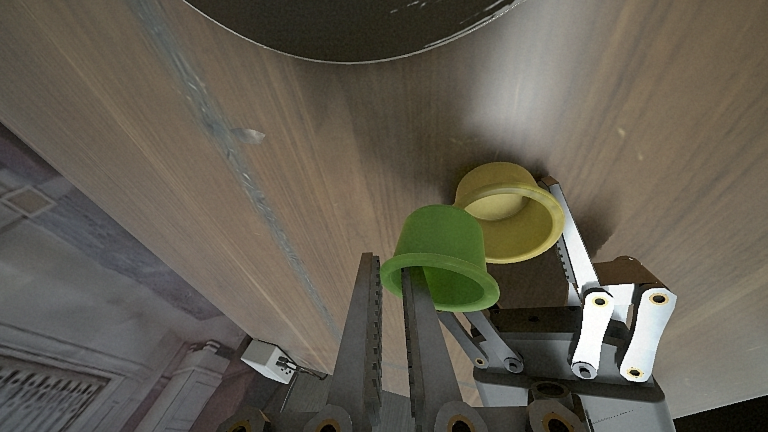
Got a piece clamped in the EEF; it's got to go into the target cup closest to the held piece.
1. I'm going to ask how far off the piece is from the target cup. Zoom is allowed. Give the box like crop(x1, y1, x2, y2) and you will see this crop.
crop(300, 40, 640, 380)
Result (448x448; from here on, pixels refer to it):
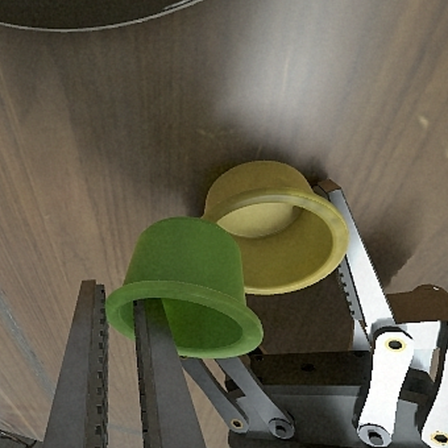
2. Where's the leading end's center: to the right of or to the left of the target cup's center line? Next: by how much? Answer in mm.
28.5 mm left
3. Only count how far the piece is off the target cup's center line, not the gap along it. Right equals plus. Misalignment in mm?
-28.5 mm
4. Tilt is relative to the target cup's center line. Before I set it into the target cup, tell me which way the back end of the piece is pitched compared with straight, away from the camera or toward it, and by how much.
Away from the camera by 9°
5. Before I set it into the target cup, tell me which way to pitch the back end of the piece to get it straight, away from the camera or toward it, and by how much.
Toward the camera by 9°
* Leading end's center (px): [186, 247]
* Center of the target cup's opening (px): [263, 251]
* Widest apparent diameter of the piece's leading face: 95 px
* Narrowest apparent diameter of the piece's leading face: 56 px
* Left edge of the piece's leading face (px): [142, 246]
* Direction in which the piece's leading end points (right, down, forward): [0.24, -0.76, 0.60]
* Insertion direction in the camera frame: [0.24, -0.65, 0.72]
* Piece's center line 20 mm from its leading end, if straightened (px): [182, 286]
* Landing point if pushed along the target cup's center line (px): [187, 239]
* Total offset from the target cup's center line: 29.4 mm
